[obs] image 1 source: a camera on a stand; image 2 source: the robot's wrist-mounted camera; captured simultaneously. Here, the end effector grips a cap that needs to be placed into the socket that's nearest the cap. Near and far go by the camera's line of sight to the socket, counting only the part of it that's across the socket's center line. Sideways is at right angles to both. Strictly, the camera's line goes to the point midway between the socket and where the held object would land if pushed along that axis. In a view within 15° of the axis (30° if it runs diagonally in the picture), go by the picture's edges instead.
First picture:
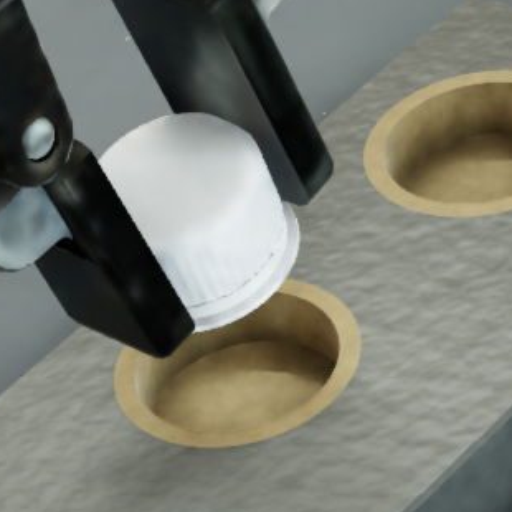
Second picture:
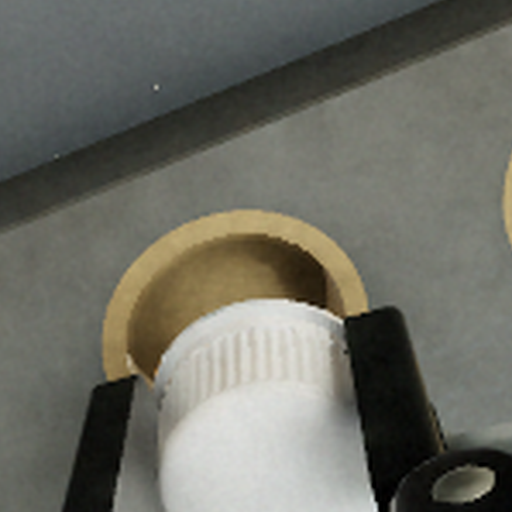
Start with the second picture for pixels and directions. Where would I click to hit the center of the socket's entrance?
(237, 339)

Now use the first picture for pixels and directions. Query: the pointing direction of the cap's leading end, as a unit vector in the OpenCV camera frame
[0.32, 0.57, 0.76]

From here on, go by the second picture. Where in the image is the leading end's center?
(266, 396)

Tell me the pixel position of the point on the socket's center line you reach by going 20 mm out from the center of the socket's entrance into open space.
(270, 414)

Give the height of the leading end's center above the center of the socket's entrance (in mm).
18.3 mm

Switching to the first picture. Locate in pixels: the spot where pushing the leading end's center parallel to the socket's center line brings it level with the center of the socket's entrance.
(231, 354)

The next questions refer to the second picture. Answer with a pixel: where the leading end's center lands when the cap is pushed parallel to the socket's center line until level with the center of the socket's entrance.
(237, 329)

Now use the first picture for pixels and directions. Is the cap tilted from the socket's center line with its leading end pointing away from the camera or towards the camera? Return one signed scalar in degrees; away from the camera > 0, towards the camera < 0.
+8

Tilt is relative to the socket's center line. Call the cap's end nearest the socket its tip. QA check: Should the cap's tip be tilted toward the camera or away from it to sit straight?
The tip should be tilted 8° toward the camera.

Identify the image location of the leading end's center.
(205, 256)

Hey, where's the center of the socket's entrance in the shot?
(236, 359)

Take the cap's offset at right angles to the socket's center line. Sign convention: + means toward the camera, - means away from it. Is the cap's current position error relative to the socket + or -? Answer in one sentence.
The error is -.

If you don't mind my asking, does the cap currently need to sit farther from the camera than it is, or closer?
closer

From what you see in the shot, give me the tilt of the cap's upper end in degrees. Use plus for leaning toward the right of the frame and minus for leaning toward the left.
-7°

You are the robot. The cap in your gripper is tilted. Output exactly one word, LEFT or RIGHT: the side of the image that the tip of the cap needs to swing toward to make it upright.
LEFT

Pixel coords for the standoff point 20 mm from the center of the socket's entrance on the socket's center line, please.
(208, 252)

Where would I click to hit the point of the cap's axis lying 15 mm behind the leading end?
(172, 186)

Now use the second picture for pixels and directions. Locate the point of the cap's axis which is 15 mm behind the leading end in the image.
(272, 476)
